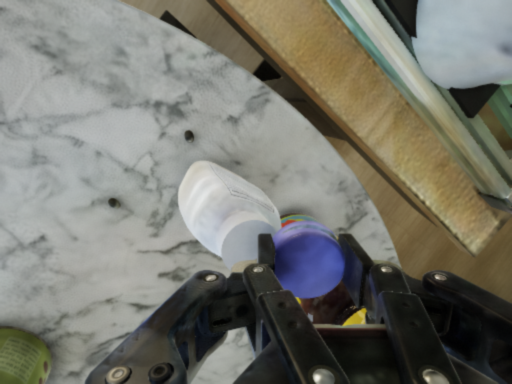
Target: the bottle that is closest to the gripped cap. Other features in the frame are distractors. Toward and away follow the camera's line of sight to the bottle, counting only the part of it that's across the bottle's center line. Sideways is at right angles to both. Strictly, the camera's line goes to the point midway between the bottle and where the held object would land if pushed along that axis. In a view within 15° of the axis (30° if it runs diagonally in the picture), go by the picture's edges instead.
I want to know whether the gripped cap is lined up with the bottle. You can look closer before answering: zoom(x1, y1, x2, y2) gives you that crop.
zoom(170, 90, 420, 340)
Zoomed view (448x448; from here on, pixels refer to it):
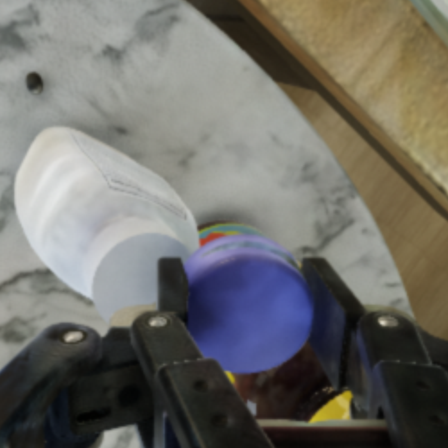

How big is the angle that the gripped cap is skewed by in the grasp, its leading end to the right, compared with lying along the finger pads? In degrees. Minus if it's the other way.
0

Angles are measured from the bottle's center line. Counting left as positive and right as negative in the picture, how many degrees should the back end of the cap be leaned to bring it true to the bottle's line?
-16°

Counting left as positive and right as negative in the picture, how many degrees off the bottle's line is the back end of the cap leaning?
16°
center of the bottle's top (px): (146,284)
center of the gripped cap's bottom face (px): (239,291)
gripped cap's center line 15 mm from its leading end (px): (247,321)
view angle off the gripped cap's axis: 35 degrees
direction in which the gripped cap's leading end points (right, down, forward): [-0.01, -0.38, 0.93]
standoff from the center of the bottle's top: 14.3 mm
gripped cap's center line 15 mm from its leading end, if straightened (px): (261,315)
